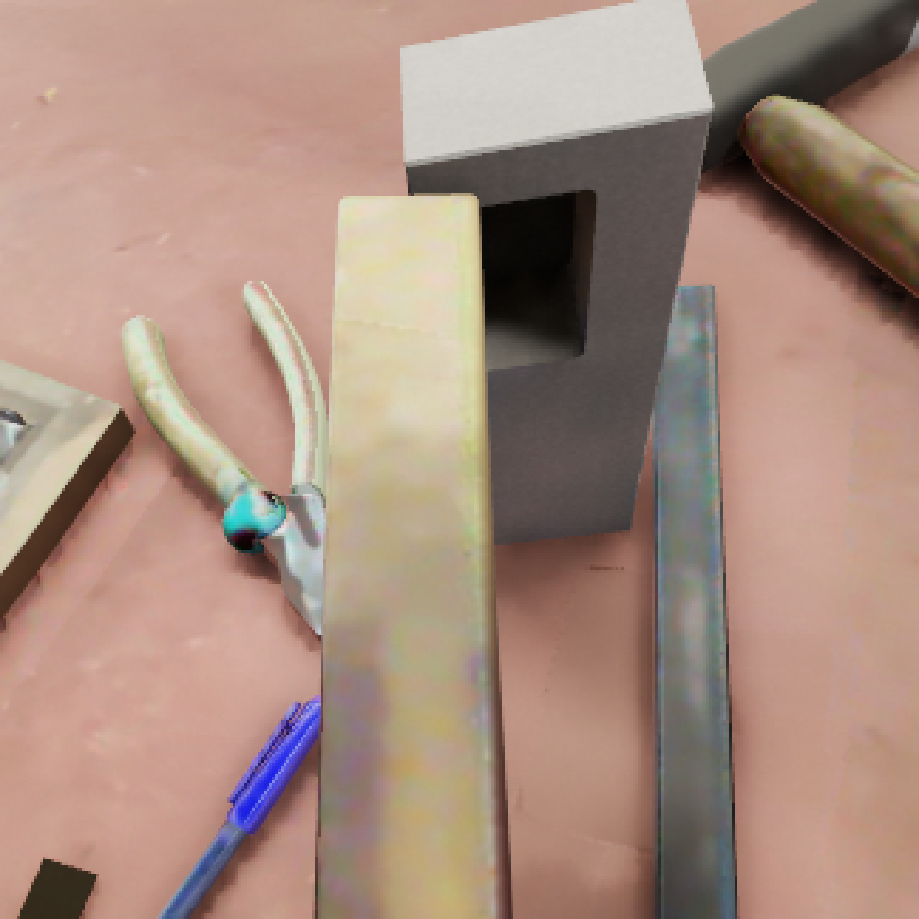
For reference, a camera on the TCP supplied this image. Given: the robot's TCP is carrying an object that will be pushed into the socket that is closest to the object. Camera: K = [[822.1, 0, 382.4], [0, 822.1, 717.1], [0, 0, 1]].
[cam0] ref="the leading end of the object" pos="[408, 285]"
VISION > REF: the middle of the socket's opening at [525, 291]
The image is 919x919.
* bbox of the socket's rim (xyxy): [453, 187, 598, 373]
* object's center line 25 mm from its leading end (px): [408, 386]
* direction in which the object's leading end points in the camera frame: [0.01, -0.94, 0.35]
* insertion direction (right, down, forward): [-0.02, -0.93, 0.37]
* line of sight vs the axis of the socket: 42 degrees
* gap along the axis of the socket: 10.1 mm
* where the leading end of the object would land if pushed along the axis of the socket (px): [406, 248]

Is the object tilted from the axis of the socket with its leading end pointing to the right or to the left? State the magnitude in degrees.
right, 1 degree

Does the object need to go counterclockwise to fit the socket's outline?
Yes

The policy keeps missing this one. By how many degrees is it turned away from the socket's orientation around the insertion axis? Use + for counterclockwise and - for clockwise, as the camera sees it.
-8°

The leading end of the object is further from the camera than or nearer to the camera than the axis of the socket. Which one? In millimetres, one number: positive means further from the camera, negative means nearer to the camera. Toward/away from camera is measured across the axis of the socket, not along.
-14.4

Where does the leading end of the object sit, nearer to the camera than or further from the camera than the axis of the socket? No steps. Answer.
nearer

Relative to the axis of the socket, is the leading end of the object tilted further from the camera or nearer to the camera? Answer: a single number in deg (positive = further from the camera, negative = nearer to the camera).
-1

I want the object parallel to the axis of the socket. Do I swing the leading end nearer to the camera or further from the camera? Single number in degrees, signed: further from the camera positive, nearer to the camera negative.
+1
